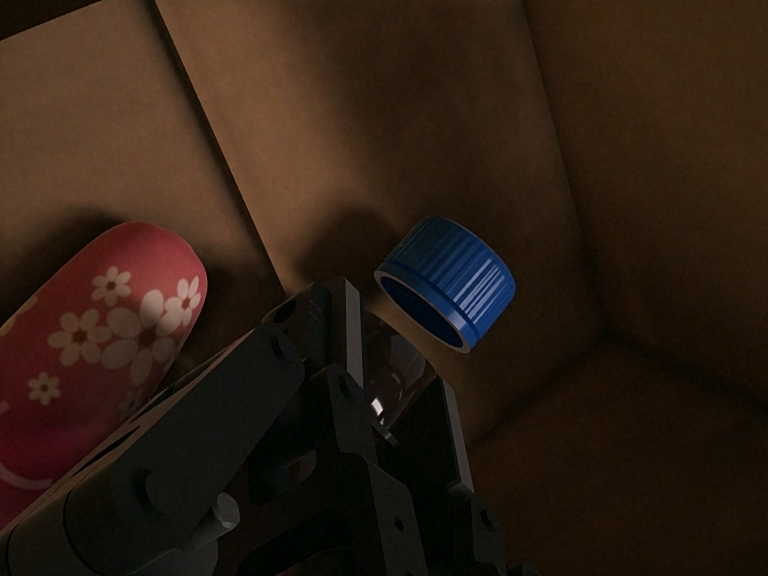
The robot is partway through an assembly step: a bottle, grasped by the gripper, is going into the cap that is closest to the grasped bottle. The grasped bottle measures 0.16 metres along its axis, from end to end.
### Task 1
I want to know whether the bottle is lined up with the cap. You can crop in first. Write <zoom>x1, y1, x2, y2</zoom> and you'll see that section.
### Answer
<zoom>310, 220, 480, 390</zoom>
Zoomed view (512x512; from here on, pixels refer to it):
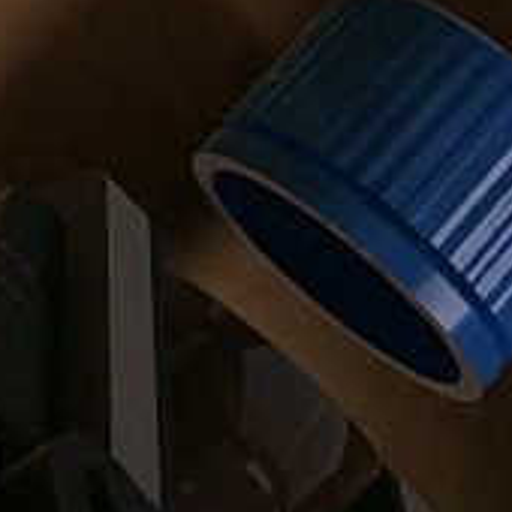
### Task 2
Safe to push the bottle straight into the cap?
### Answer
Yes. It's lined up and straight, so push it straight in.
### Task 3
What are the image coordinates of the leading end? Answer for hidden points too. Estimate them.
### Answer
(259, 367)
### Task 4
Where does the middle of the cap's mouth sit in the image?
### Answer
(335, 278)
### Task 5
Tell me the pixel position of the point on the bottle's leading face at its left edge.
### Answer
(138, 263)
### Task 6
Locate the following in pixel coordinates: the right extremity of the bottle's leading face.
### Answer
(380, 471)
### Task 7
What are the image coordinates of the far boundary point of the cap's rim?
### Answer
(314, 302)
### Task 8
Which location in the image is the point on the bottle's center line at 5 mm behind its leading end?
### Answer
(218, 414)
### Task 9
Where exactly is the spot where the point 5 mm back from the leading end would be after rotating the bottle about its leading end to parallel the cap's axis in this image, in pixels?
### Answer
(218, 414)
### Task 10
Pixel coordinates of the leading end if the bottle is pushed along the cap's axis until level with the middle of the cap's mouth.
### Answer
(335, 277)
